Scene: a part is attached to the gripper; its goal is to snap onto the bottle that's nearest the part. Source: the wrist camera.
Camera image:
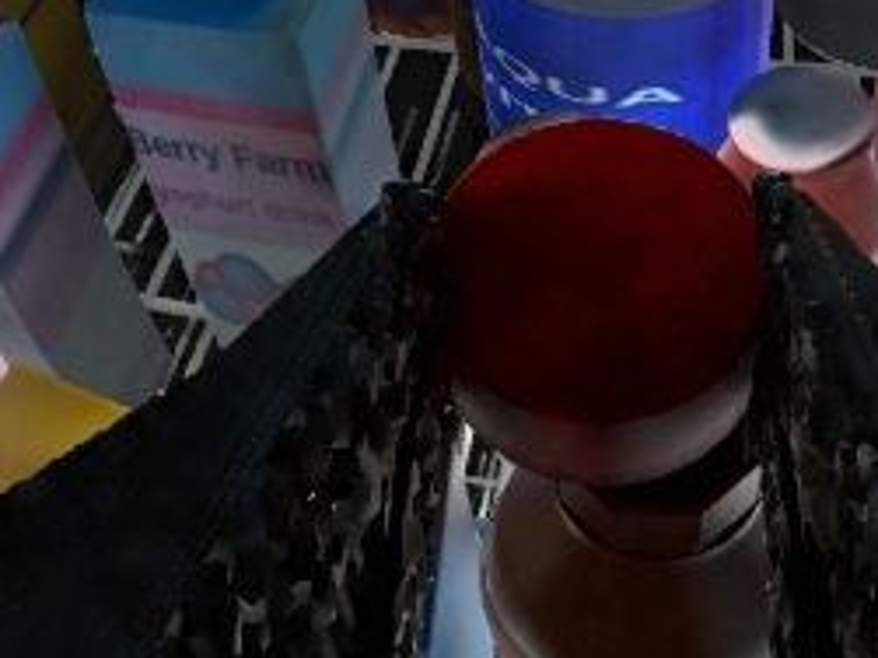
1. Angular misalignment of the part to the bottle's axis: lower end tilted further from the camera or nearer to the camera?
Further
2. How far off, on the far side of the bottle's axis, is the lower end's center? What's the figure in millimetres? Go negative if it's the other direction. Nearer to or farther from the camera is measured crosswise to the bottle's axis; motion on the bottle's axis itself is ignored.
-5.2
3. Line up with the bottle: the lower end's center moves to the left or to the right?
Right
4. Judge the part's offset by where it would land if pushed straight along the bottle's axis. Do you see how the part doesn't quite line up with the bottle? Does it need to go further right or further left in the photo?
It needs to go further right.
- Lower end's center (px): (601, 329)
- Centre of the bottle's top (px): (659, 424)
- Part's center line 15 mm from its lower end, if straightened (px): (597, 231)
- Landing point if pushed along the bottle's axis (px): (608, 463)
